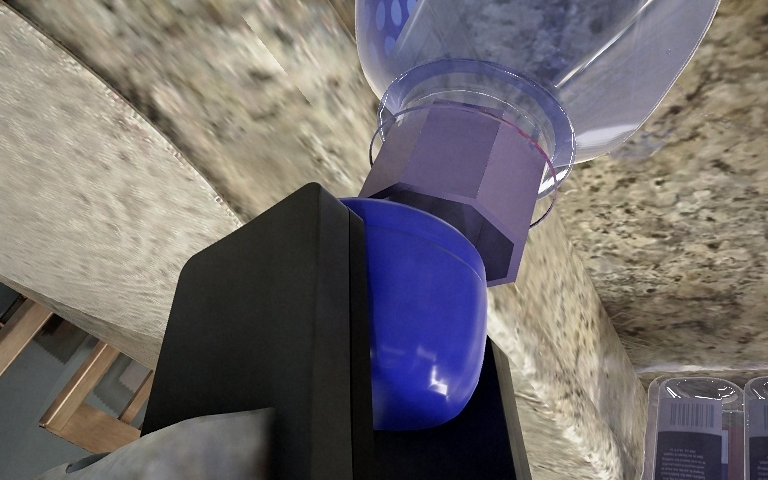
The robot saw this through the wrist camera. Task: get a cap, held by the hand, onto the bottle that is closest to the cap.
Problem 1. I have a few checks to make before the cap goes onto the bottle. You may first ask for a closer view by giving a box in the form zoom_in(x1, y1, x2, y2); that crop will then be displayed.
zoom_in(170, 10, 640, 480)
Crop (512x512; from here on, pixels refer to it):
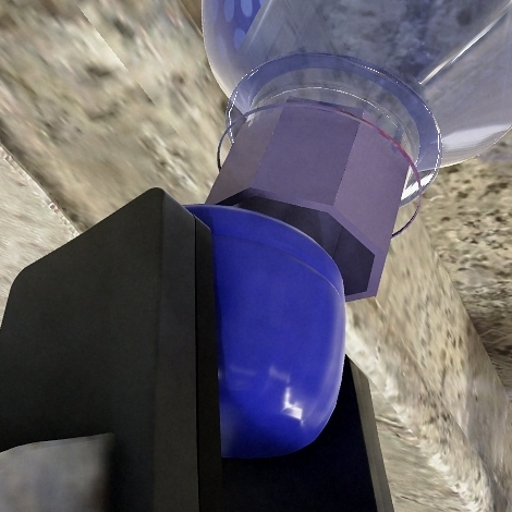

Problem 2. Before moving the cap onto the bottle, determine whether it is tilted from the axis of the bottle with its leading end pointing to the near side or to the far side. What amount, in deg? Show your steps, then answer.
Leading end at (223, 273)
10 mm back along its center line: (211, 342)
If it were straight, that would be at (195, 339)
The difference has a component of 1.3 px to the near side
At about 3.0 px/mm, that's 1.3 / 3.0 = 0.4 mm
Its tail end leans asin(0.4 / 10) = 2° that way, so its leading end points to the far side
Final answer: far side, 2°

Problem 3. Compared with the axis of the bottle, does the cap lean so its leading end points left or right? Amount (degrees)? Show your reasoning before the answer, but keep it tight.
Leading end at (223, 273)
10 mm back along its center line: (211, 342)
If it were straight, that would be at (195, 339)
The difference has a component of 16.0 px right
At about 8.18 px/mm, that's 16.0 / 8.18 = 2.0 mm
Its tail end leans asin(2.0 / 10) = 12° that way, so its leading end points left
Final answer: left, 12°
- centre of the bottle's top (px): (289, 253)
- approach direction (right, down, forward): [0.33, -0.80, 0.51]
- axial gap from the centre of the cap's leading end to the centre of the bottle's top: 6.3 mm
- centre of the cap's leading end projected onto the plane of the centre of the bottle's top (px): (239, 235)
